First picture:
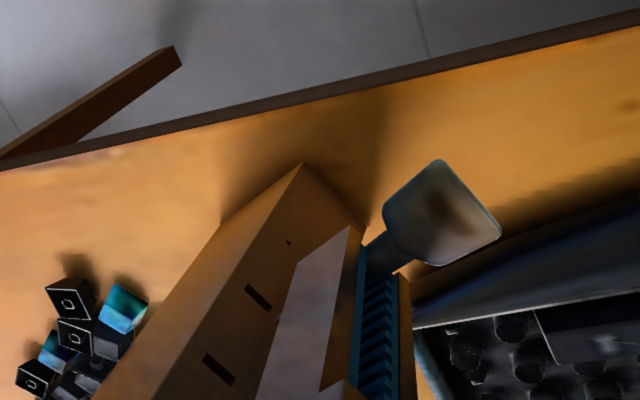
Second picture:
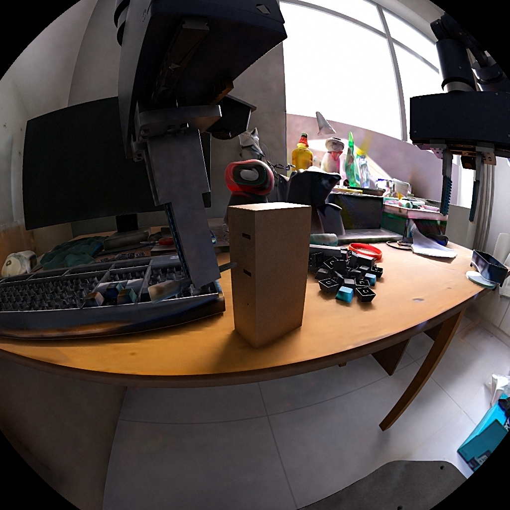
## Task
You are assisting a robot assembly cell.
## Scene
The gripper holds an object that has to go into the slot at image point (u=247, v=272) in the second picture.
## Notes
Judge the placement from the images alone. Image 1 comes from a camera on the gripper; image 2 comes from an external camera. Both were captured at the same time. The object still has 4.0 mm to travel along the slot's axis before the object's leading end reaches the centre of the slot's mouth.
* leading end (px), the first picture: [282, 326]
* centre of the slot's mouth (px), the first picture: [258, 298]
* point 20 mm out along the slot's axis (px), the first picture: [310, 266]
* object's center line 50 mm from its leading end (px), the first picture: [438, 221]
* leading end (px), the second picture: [235, 263]
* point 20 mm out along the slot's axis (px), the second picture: [219, 280]
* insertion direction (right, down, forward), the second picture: [0.82, -0.20, 0.54]
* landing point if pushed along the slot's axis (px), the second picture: [240, 262]
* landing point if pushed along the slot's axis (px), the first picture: [272, 331]
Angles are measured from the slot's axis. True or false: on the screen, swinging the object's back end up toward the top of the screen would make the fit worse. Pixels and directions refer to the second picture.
False
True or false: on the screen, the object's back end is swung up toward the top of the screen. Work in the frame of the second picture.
False
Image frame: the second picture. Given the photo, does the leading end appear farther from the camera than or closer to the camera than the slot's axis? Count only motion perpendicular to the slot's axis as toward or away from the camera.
farther
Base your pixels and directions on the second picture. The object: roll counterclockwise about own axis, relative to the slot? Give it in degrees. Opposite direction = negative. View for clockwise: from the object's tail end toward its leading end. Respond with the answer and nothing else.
5
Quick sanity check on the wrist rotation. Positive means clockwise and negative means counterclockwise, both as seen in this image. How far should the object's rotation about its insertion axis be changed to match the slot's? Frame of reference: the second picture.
5°
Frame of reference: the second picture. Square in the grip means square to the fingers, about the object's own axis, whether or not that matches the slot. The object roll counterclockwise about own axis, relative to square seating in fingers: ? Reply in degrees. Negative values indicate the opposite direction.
-1
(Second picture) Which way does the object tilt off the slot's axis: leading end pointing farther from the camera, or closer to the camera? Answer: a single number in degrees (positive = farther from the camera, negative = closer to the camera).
-1
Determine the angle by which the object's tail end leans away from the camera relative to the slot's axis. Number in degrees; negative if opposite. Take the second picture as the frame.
1
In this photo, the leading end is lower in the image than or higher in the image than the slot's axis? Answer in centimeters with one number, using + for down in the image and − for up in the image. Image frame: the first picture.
0.91
